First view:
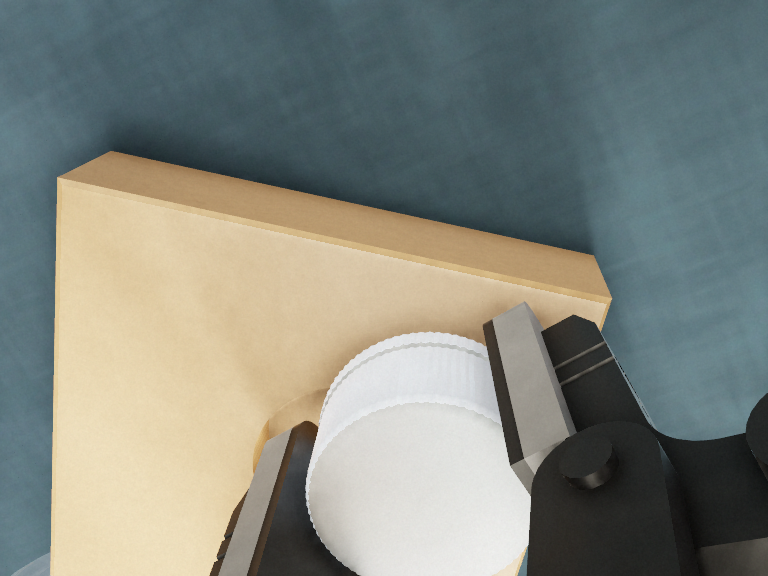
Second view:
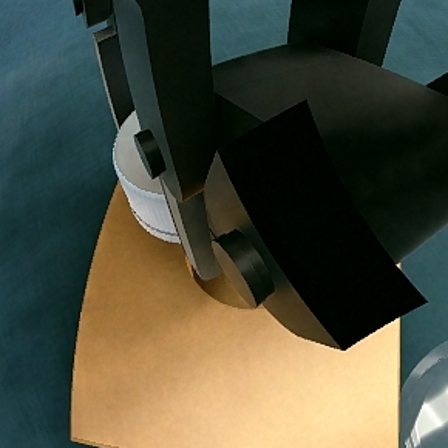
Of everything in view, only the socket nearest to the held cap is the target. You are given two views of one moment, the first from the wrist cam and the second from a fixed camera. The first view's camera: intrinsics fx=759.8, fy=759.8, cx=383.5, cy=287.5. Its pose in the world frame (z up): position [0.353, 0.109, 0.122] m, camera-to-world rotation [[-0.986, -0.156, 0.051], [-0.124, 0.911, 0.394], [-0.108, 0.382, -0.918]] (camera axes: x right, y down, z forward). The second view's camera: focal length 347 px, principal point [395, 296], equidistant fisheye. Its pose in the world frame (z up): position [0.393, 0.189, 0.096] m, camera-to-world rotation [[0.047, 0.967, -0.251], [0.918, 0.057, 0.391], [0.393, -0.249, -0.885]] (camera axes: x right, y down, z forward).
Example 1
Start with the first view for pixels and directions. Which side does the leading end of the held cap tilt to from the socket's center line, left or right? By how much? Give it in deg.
left, 4 degrees
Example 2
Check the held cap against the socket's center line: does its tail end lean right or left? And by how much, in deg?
right, 4 degrees
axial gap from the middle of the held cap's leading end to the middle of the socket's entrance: 5.8 mm
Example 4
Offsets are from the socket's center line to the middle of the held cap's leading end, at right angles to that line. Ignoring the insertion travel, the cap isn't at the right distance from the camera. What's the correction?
Move it farther from the camera.
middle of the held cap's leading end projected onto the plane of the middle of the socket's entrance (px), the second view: [197, 195]
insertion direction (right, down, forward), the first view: [0.11, -0.38, 0.92]
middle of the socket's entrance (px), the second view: [253, 239]
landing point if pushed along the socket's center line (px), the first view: [429, 406]
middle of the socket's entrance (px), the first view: [352, 476]
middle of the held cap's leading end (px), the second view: [195, 182]
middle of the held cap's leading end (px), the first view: [427, 426]
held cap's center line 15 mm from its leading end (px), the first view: [429, 490]
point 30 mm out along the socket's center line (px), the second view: [259, 165]
